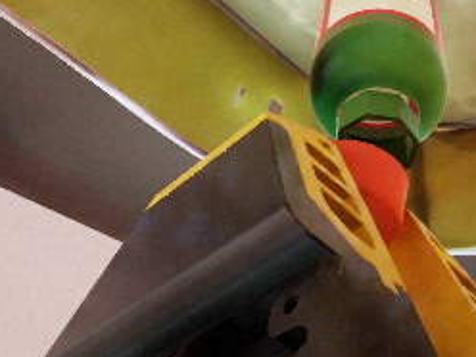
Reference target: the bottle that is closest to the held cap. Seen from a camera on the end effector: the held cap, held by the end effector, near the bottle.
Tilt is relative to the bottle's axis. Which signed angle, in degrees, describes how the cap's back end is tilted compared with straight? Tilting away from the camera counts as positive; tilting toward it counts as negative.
+8°
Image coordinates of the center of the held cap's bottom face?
(355,176)
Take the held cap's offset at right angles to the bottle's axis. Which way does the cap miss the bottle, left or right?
left
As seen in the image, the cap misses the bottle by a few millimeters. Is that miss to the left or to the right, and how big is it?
To the left, 5 mm
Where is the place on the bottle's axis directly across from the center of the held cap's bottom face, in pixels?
(375,160)
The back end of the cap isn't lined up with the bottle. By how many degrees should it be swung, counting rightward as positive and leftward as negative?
+9°
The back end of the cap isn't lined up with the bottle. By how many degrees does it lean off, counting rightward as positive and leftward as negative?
-9°
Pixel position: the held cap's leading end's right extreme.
(408,184)
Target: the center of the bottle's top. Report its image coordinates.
(375,148)
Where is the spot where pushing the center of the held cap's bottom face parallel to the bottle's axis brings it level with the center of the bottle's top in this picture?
(355,164)
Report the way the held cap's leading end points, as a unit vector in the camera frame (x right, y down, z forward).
[0.19, -0.71, 0.68]
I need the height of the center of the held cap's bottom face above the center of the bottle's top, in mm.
5 mm
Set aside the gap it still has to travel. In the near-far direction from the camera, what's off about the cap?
It's too far from the camera.
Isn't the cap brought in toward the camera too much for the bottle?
No
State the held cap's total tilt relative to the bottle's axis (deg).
12°
